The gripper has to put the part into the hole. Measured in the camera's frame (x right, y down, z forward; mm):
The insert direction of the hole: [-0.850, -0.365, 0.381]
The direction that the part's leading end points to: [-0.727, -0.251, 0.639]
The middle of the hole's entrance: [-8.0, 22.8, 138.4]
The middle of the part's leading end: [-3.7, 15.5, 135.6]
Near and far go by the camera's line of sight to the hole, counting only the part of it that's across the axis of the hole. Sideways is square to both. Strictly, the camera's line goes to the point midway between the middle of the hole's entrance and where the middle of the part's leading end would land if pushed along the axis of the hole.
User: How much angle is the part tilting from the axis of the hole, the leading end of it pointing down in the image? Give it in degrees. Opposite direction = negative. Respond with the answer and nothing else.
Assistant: 1
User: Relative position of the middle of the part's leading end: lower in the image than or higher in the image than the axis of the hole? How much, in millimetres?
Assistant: Higher, 8.0 mm
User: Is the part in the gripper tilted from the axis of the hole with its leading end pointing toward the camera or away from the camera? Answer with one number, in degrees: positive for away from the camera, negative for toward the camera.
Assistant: 18
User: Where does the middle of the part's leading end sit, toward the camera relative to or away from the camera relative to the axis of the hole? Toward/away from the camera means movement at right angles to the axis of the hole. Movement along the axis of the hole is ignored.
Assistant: Toward
